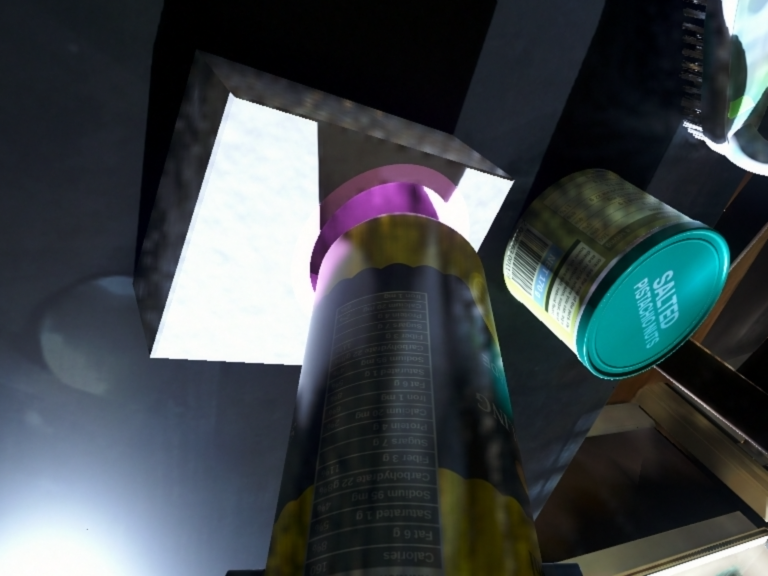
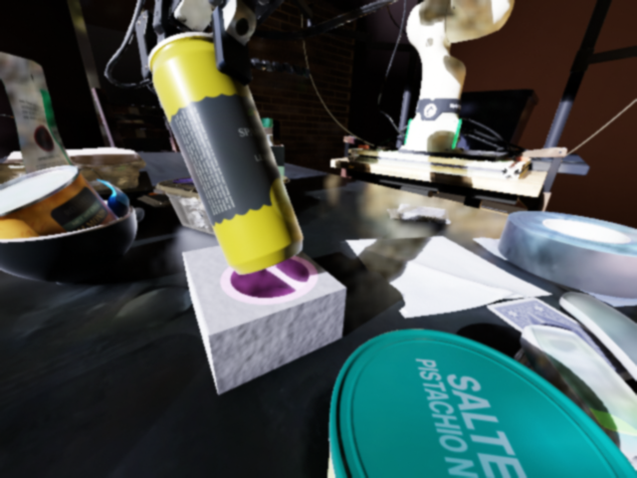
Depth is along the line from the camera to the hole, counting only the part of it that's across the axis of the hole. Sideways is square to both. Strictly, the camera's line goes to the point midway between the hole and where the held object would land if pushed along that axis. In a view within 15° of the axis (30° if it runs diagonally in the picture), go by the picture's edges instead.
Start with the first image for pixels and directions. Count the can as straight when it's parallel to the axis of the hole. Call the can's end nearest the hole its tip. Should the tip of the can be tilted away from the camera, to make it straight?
No

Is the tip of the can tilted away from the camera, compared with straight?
Yes

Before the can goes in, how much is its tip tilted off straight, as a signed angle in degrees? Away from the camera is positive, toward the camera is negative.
+15°

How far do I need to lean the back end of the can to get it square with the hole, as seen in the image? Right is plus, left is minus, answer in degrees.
21°
